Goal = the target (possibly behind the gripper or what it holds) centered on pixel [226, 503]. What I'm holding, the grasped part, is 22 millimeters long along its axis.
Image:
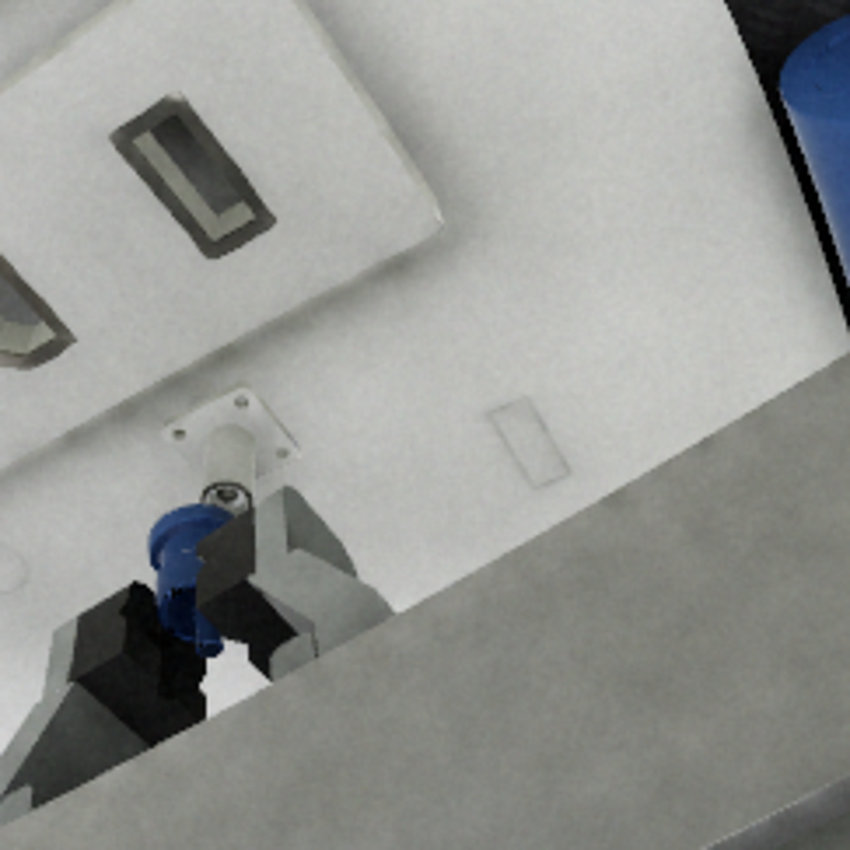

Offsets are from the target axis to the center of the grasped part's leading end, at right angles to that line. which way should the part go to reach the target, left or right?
right

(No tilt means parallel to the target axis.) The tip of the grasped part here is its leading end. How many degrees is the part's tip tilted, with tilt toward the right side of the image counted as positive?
-9°

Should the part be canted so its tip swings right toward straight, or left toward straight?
Right

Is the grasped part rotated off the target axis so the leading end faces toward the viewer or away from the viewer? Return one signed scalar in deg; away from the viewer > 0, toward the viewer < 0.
+1

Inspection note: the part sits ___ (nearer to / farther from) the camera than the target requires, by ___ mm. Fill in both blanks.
Nearer to, 2.1 mm

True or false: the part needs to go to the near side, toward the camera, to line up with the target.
False
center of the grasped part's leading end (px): (195, 538)
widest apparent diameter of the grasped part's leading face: 98 px
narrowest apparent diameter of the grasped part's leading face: 71 px
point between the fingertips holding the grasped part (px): (202, 582)
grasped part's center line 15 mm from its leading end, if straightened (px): (188, 612)
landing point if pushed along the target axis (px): (200, 491)
